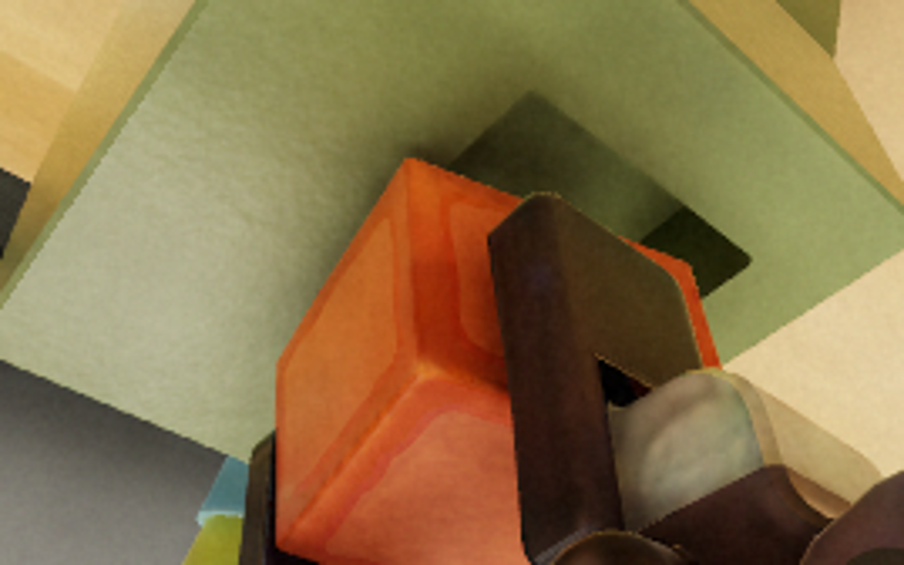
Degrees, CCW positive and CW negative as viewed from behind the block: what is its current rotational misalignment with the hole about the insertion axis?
12°

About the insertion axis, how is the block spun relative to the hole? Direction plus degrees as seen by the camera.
CCW 12°

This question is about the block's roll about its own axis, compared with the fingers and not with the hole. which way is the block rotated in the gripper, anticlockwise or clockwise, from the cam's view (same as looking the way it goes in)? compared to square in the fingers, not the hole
anticlockwise

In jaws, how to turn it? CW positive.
+12°

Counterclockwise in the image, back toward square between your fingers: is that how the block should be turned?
No

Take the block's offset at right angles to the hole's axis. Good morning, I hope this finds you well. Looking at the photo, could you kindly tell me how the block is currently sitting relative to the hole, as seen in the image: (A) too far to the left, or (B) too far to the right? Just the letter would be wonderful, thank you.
A

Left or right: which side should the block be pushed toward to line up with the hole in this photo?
right

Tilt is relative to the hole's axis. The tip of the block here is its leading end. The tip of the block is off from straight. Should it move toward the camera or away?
away
